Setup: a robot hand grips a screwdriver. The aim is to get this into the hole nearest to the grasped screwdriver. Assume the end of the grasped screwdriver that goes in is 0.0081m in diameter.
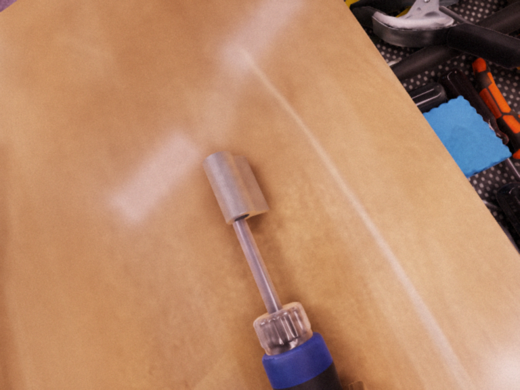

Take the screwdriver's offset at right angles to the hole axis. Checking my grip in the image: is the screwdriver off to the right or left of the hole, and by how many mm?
Left, 2.5 mm
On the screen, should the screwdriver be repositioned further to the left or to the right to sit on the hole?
It should be repositioned further to the right.
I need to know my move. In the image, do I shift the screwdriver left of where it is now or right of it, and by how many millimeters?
Right of it, 2.5 mm
